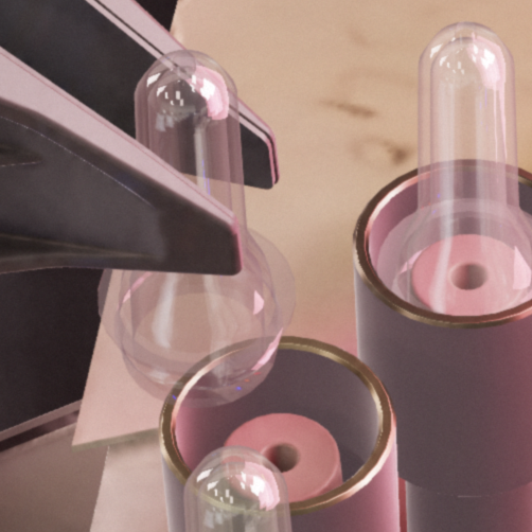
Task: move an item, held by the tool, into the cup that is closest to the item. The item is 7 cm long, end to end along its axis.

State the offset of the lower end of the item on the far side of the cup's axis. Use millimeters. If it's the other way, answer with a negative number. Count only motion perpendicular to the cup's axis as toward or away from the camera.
1.5
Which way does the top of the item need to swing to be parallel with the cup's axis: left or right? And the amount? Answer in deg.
1° left
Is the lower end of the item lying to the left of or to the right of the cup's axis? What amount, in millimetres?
11.5 mm left
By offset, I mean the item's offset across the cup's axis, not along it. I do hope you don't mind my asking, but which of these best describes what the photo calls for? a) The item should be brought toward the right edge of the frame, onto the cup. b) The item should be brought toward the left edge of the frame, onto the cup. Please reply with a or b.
a
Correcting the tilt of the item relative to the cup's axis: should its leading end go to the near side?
Yes
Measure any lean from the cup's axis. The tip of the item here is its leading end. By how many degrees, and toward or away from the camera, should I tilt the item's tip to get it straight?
4 degrees, toward the camera.
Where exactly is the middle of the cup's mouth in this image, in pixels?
(276, 422)
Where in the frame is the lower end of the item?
(199, 345)
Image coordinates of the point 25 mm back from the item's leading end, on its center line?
(194, 248)
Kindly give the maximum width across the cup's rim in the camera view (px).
206
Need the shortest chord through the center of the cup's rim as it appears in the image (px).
155
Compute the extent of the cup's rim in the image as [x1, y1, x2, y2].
[174, 344, 379, 501]
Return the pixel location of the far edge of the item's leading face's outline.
(195, 284)
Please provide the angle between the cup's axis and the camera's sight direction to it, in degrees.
41
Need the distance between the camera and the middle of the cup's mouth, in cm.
71.5 cm
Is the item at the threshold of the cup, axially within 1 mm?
No
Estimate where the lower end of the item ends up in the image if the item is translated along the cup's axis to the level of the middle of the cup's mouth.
(206, 420)
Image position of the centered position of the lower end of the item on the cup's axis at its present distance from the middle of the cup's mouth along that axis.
(271, 346)
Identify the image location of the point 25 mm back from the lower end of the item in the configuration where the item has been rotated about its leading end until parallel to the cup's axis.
(190, 240)
